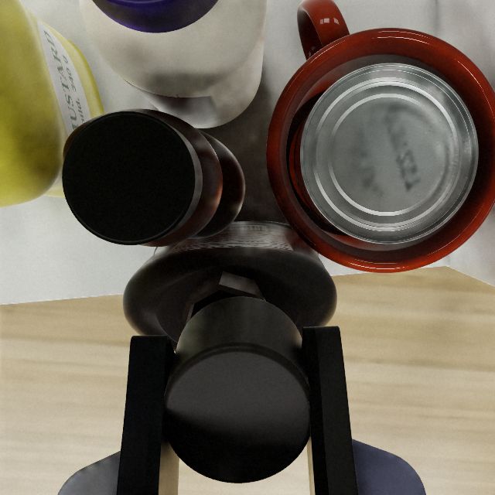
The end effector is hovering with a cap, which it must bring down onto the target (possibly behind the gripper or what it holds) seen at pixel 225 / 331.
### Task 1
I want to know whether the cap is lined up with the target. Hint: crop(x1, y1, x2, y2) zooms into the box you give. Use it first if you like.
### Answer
crop(150, 230, 350, 430)
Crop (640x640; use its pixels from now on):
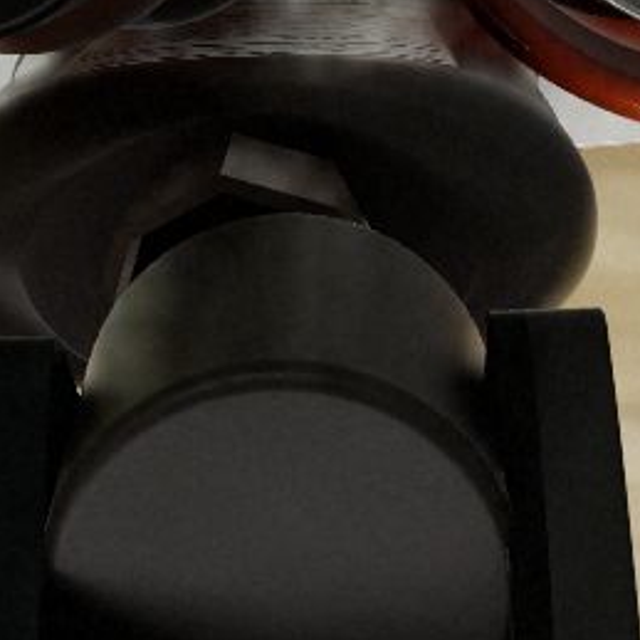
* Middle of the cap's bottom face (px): (288, 410)
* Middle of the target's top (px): (239, 326)
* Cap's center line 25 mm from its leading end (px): (281, 581)
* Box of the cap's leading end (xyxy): [85, 212, 493, 598]
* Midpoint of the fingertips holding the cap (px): (285, 377)
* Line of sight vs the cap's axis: 24°
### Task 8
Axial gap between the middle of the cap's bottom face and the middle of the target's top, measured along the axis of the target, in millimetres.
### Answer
Can't tell exactly from nearly end-on: about 4 to 21 mm. A look from the side would help.
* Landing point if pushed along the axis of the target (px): (292, 352)
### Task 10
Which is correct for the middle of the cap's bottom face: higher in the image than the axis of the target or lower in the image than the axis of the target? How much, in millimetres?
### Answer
Lower, 2 mm
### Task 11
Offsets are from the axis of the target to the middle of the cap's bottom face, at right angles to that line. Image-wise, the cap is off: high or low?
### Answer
Low
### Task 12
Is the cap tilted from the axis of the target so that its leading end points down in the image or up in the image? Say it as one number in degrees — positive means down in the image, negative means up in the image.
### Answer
-7
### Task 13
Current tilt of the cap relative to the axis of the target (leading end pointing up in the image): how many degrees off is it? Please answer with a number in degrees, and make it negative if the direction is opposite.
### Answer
+7
